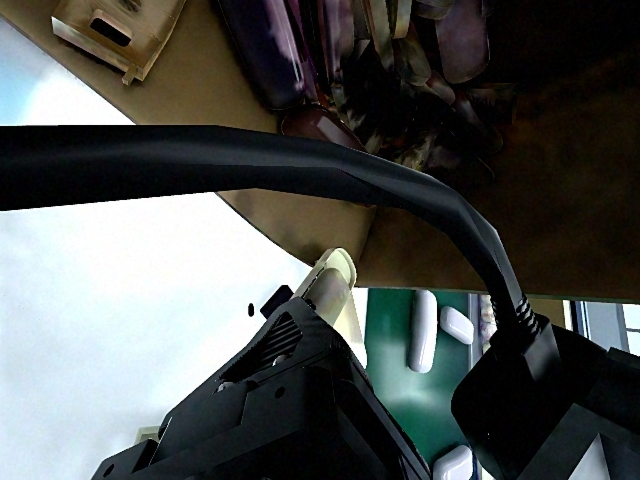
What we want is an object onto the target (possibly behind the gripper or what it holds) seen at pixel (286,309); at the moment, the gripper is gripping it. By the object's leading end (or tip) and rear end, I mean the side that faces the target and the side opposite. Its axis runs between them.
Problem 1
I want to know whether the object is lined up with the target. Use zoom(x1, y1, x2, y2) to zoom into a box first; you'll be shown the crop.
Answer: zoom(200, 210, 430, 440)
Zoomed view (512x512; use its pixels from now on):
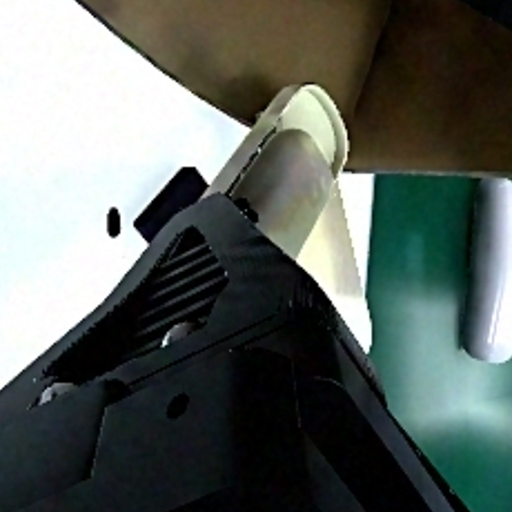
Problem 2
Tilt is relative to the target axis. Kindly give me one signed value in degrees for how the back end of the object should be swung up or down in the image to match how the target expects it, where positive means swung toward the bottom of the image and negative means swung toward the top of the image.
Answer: +5°
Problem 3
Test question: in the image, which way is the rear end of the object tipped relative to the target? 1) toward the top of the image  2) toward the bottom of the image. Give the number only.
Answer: 1
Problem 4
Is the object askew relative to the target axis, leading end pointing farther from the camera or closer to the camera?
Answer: closer
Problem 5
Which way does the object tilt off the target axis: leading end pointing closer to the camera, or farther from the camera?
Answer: closer
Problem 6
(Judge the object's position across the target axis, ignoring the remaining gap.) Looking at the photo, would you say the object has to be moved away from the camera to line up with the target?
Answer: Yes
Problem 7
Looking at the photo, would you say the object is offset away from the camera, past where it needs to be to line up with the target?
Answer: No
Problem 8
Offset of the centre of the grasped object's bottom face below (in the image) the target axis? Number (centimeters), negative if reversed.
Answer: -0.06
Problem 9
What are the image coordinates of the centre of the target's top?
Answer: (191, 222)
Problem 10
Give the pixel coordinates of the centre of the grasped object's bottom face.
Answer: (240, 227)
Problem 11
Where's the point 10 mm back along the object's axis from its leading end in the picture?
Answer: (266, 228)
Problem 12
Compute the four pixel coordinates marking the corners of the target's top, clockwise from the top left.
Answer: (195, 164), (235, 218), (187, 282), (141, 226)
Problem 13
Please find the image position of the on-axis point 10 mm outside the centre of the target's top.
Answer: (210, 225)
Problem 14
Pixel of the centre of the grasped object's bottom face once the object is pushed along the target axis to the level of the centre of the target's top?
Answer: (179, 218)
